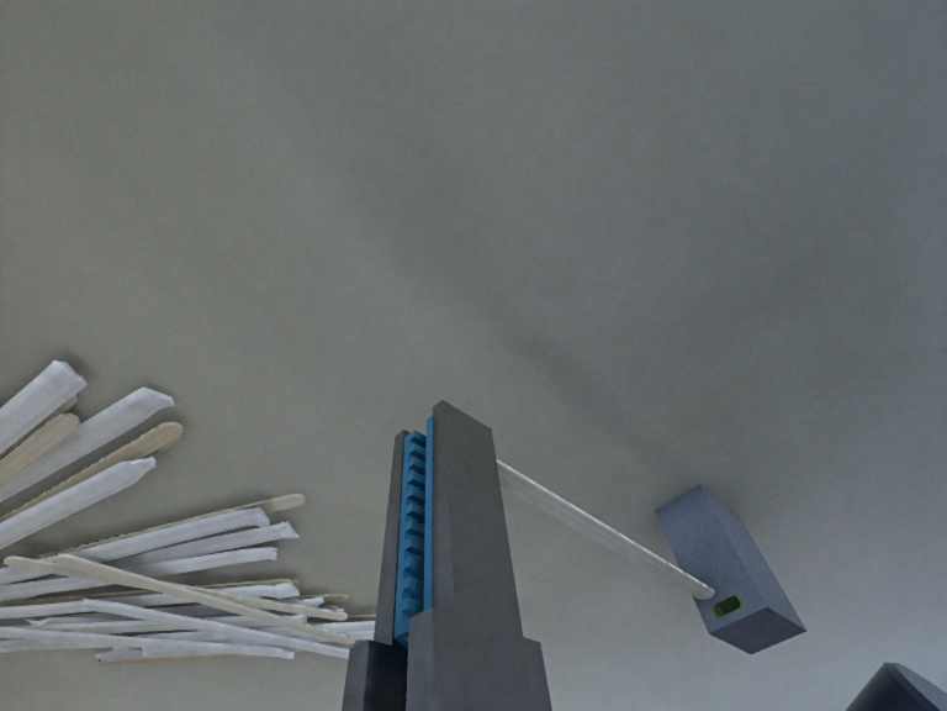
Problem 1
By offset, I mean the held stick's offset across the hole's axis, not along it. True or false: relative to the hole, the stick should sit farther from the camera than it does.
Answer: False
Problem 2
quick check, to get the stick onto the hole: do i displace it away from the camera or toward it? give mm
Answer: toward the camera, 5.0 mm
